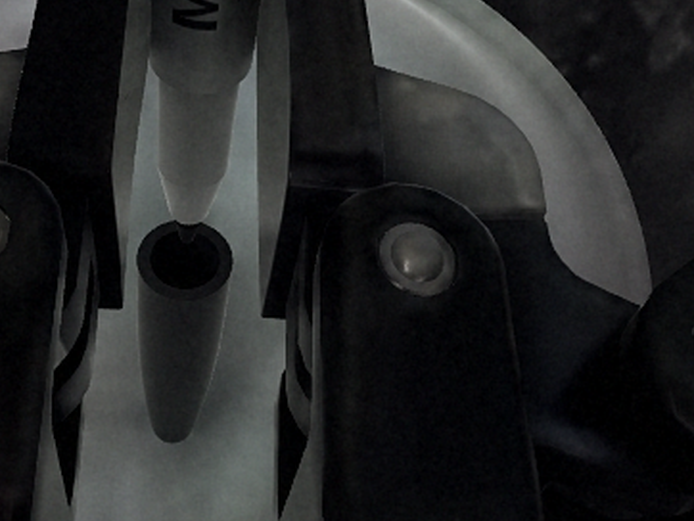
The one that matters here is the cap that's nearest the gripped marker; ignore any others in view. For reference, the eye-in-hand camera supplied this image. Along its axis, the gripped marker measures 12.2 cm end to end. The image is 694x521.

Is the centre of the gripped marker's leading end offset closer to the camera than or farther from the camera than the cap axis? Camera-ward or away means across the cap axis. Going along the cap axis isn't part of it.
closer
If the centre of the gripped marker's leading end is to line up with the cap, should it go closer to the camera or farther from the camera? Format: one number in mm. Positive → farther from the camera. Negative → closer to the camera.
+2.3
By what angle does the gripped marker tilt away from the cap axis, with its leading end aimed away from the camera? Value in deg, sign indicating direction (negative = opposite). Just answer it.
+2.2
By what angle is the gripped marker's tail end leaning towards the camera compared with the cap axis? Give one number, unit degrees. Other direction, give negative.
+2.2
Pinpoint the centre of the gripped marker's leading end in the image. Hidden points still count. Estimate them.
[186, 240]
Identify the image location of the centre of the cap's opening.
[184, 259]
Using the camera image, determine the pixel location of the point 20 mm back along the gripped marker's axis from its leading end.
[193, 143]
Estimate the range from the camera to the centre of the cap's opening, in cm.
14.7 cm
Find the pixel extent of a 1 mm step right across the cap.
7.5
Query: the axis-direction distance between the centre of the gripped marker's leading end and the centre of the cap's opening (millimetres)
7.5
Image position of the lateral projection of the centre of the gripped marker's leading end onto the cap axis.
[187, 226]
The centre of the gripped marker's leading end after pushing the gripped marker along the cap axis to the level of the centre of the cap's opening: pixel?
[184, 273]
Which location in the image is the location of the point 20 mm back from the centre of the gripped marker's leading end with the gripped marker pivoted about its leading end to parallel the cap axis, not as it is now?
[194, 138]
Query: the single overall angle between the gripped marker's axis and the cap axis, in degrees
2.2
